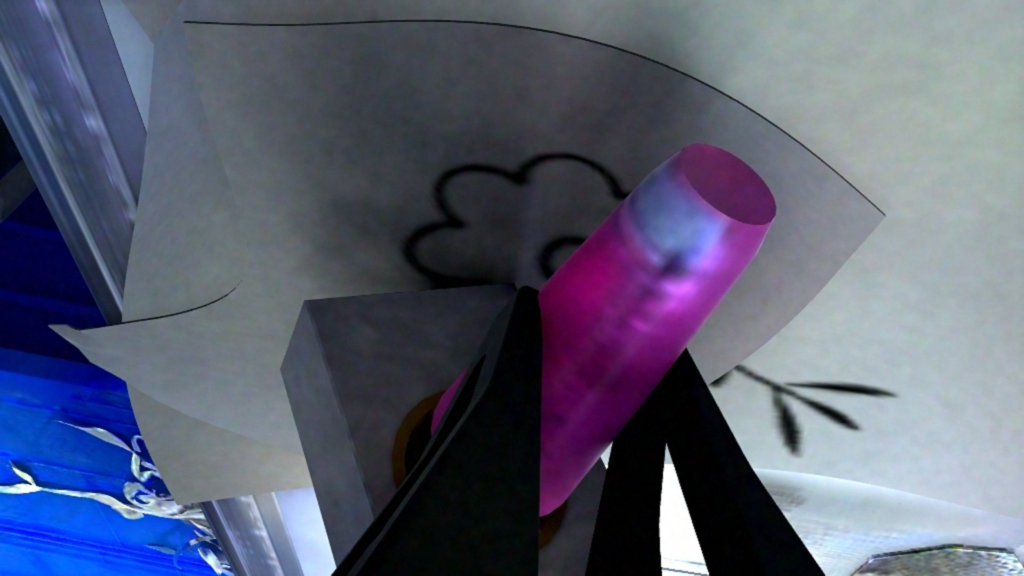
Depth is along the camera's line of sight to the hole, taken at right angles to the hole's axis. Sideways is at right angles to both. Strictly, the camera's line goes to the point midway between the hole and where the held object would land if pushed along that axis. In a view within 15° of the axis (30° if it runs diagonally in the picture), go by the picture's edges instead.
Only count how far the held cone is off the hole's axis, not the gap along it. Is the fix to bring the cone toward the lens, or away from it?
Toward the lens, 2.9 mm.
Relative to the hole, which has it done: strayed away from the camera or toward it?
away
